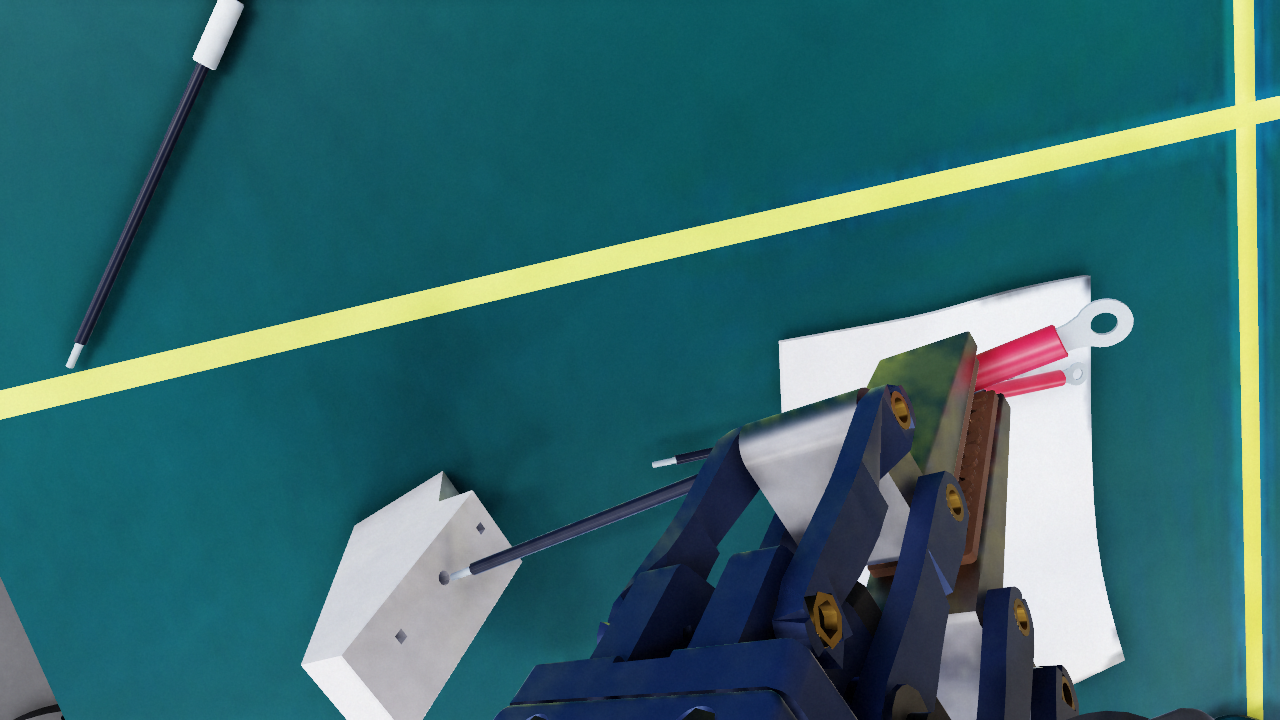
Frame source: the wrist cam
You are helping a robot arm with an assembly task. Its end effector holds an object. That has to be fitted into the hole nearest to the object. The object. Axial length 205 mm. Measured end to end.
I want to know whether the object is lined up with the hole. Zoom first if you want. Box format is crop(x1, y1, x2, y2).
crop(400, 530, 500, 630)
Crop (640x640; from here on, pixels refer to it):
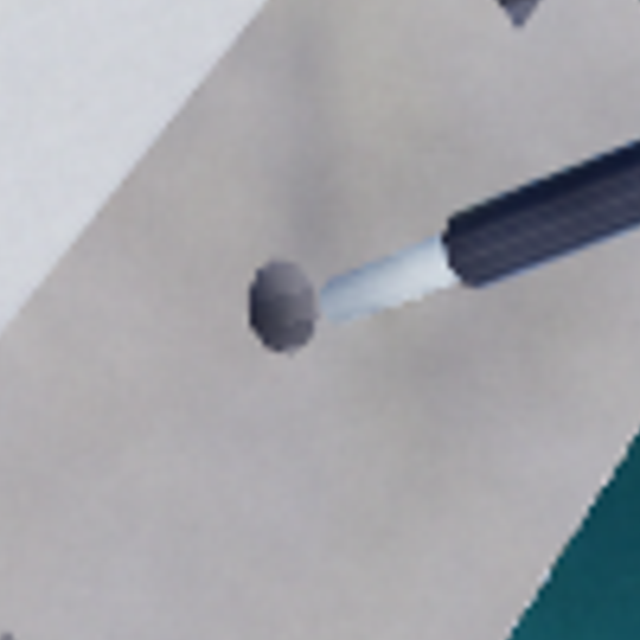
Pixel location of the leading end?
(336, 301)
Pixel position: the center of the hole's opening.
(282, 307)
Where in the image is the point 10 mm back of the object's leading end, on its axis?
(473, 248)
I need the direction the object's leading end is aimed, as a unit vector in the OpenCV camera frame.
[-0.80, 0.39, 0.46]
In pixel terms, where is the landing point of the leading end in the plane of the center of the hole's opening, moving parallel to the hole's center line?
(307, 309)
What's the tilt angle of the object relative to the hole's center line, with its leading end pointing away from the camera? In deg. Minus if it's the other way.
+0.4
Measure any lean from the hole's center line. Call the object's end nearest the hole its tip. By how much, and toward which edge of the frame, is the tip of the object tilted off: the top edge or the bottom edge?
4.2° toward the bottom edge
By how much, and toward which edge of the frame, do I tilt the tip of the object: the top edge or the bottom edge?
4.2° toward the top edge
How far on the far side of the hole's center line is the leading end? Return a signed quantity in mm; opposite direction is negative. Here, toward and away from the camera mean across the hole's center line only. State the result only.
+1.6
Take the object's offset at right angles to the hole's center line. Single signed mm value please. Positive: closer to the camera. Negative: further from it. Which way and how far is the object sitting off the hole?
-1.6
